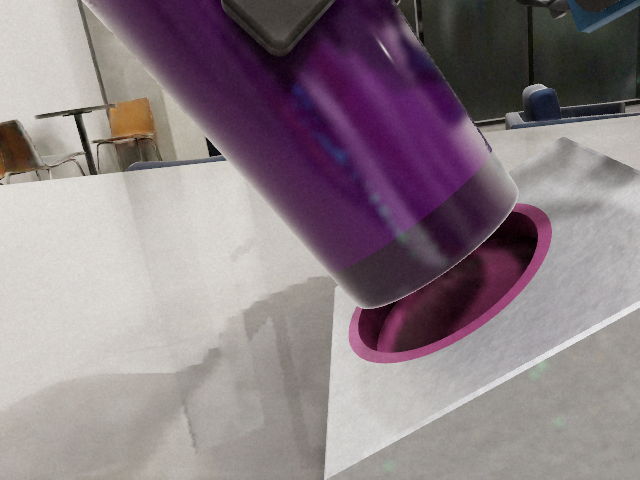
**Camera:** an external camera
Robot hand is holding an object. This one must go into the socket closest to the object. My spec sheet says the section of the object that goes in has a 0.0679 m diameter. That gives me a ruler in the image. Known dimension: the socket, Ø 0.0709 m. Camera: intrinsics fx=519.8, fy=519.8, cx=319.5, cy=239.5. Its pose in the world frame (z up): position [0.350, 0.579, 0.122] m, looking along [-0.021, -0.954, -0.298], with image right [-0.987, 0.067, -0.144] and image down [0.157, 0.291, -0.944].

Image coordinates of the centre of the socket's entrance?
(440, 276)

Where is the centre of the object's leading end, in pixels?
(434, 248)

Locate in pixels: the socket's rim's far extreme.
(418, 245)

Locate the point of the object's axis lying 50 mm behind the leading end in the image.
(345, 133)

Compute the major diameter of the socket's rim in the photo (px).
208 px

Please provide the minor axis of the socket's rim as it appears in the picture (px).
93 px

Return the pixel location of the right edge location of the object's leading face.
(515, 189)

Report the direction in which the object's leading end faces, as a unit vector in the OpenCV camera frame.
[0.62, 0.78, 0.08]

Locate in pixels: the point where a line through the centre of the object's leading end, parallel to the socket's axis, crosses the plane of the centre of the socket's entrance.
(449, 268)

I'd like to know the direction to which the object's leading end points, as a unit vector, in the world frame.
[-0.49, 0.19, -0.85]

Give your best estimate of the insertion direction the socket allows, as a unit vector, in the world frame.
[-0.49, 0.02, -0.87]

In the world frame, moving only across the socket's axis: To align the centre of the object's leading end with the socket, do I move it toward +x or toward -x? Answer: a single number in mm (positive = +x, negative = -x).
3.7

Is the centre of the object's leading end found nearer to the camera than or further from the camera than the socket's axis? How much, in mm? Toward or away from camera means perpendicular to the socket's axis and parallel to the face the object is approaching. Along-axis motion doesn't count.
further, 1.1 mm

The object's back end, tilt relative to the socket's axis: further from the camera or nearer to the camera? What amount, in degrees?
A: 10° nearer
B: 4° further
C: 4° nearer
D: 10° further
D

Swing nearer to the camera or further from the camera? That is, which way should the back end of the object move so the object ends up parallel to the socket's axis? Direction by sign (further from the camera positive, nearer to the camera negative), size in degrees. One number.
-10

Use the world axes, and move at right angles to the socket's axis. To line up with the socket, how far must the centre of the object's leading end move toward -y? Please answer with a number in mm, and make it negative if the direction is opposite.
-1.0

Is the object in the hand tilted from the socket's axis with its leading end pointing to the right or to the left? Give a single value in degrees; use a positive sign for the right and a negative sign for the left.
1
